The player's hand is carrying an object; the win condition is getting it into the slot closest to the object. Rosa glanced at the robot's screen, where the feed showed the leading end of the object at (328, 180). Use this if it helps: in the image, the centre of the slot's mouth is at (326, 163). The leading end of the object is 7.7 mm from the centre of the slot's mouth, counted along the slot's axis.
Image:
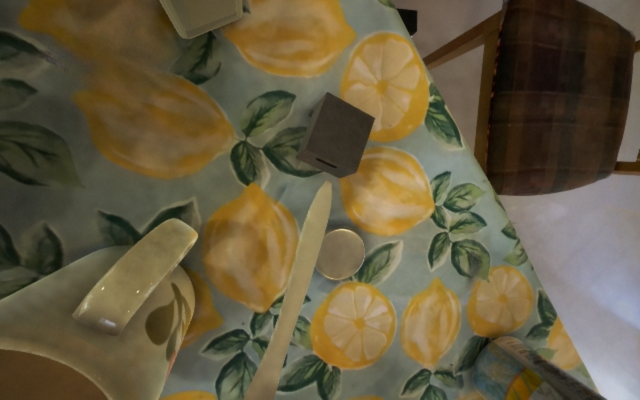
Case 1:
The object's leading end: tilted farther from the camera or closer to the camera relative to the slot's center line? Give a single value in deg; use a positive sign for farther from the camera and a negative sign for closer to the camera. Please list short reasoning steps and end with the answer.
If it were straight, the object would be seen about 76° from end-on
It's seen about 67° from end-on
Its rear end leans 76 - 67 = 9° closer to the camera, so its leading end points farther from the camera
=> 9
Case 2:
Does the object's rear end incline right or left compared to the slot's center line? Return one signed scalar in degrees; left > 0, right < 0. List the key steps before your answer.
Leading end at (328, 180)
50 mm back along its center line: (302, 267)
If it were straight, that would be at (297, 265)
The difference has a component of 4.8 px right
At about 1.92 px/mm, that's 4.8 / 1.92 = 2.5 mm
Its rear end leans asin(2.5 / 50) = 3° that way, so its leading end points left
=> -3
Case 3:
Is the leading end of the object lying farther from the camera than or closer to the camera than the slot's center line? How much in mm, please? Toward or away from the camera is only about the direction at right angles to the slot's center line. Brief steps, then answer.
Leading end at (328, 180), slot at (326, 163)
Gap along the axis ≈ 7.7 mm
Pushed straight in, it lands at (333, 167)
Its miss has a component of 1.9 px farther from the camera
Scale that way ≈ 0.53 px/mm
Offset = 1.9 / 0.53 = 3.6 mm
=> 3.6 mm farther
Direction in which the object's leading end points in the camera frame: [0.28, -0.91, 0.31]
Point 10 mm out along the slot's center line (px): (320, 179)
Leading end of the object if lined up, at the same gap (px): (321, 175)
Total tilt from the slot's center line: 9°
